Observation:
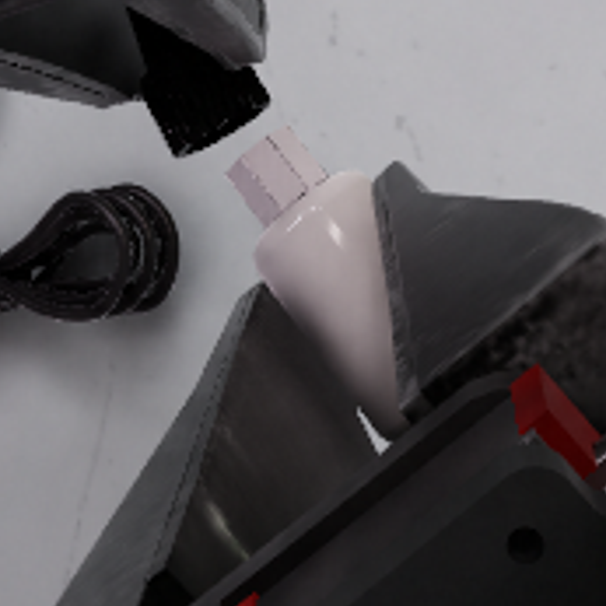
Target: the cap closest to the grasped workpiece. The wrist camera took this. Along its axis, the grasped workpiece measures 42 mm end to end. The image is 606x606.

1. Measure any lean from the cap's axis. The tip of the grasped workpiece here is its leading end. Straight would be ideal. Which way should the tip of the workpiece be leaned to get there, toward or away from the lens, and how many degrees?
Toward the lens, 5°

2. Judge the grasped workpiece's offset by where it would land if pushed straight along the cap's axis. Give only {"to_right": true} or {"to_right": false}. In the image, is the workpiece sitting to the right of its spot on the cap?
{"to_right": true}

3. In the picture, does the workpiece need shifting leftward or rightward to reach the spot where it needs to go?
It needs shifting leftward.

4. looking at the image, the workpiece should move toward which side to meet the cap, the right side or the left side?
the left side

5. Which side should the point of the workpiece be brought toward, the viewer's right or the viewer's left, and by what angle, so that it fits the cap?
The viewer's right, 8°

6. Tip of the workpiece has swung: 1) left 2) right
1
